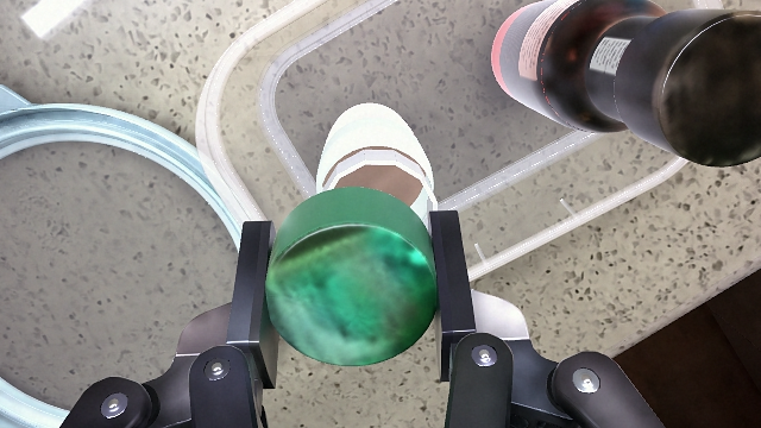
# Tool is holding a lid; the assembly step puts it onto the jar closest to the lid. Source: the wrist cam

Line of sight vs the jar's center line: 19°
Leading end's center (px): x=353, y=259
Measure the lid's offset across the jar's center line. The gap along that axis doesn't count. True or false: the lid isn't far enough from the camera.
False
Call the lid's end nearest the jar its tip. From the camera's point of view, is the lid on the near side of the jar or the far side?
The far side.
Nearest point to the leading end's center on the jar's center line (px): x=382, y=252
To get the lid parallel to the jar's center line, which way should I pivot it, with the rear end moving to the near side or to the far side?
Near side
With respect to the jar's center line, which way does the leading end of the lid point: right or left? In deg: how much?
Right, 1°
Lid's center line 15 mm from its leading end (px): x=352, y=294
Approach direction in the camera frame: [-0.03, -0.31, 0.95]
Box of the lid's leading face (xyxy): [272, 186, 432, 323]
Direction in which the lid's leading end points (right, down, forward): [-0.02, -0.48, 0.88]
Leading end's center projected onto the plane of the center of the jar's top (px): x=354, y=222
